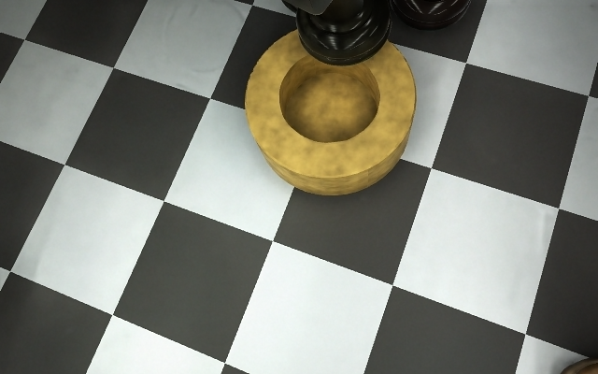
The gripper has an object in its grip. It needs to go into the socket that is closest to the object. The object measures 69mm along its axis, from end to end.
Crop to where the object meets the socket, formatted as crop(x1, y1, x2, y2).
crop(180, 0, 450, 270)
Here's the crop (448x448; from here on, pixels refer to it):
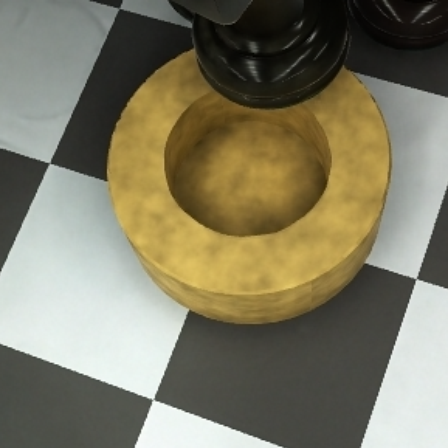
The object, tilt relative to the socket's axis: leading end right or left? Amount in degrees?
right, 5°
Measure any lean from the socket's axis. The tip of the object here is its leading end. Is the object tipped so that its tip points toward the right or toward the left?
Its tip points toward the right.
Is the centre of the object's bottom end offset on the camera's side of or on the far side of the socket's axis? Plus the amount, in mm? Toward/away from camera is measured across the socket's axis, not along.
far side, 21.4 mm
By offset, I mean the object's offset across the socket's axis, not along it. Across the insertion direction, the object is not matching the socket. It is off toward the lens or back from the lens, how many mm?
Back from the lens, 21.4 mm.
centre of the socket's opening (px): (246, 158)
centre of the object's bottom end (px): (272, 44)
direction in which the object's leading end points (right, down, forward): [0.20, 0.33, 0.92]
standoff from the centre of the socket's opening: 2.1 mm
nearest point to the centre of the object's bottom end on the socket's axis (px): (246, 152)
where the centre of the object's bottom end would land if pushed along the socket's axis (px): (273, 51)
